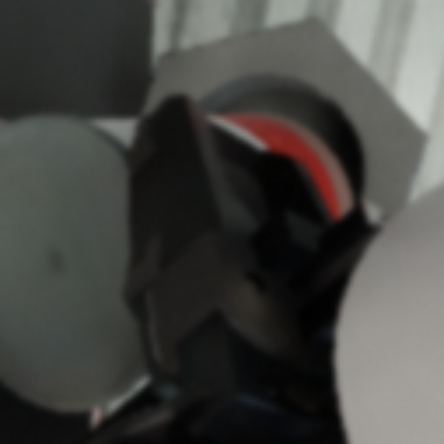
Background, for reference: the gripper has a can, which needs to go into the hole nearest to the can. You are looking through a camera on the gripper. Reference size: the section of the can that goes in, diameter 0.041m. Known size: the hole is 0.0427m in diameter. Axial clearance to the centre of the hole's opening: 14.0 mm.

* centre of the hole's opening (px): x=263, y=173
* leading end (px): x=261, y=217
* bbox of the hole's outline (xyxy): [167, 74, 364, 273]
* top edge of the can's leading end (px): x=254, y=113
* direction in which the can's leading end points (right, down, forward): [0.54, -0.11, 0.84]
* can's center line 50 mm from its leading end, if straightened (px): x=207, y=208
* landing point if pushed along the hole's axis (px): x=271, y=219

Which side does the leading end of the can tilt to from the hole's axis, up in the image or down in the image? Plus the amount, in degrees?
up, 7.7 degrees

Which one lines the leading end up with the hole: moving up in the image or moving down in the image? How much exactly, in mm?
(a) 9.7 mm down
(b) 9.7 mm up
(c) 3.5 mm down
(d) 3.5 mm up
b

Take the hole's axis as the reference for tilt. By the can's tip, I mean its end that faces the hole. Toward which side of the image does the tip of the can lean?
Right

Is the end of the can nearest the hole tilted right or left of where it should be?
right
